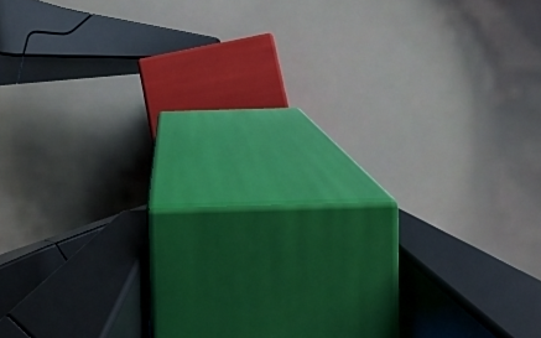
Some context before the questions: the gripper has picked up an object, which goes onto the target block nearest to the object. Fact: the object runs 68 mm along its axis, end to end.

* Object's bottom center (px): x=230, y=180
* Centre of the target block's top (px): x=217, y=113
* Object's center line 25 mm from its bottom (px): x=241, y=217
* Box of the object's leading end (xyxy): [157, 106, 303, 253]
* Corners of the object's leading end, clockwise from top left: x=157, y=110, x=300, y=106, x=303, y=249, x=161, y=253
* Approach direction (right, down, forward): [0.08, 0.15, 0.99]
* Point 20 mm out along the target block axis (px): x=214, y=108
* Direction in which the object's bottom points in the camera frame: [-0.01, -0.07, 1.00]
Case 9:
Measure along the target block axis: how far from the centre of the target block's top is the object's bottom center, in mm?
Can't tell exactly when looking along the axis: probably 7 to 26 mm. A side view would settle it.
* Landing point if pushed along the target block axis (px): x=232, y=178
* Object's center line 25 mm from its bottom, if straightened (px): x=227, y=184
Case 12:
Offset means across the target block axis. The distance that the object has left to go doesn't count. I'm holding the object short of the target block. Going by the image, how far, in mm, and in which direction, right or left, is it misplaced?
3.2 mm, right
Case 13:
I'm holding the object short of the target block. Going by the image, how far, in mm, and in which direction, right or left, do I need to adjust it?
3.2 mm, left
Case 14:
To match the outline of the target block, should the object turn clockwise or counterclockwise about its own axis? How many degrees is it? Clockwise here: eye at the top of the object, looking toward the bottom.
10° counterclockwise
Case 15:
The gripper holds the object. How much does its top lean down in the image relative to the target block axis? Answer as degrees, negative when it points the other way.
+12
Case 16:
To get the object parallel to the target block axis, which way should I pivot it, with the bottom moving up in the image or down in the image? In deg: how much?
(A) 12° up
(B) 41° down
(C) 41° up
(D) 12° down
D
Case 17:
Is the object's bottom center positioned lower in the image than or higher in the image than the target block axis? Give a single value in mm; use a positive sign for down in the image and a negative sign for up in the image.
+14.3
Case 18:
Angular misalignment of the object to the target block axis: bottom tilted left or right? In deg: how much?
5° left
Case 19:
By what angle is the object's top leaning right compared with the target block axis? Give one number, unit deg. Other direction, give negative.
+5
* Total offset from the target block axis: 14.7 mm
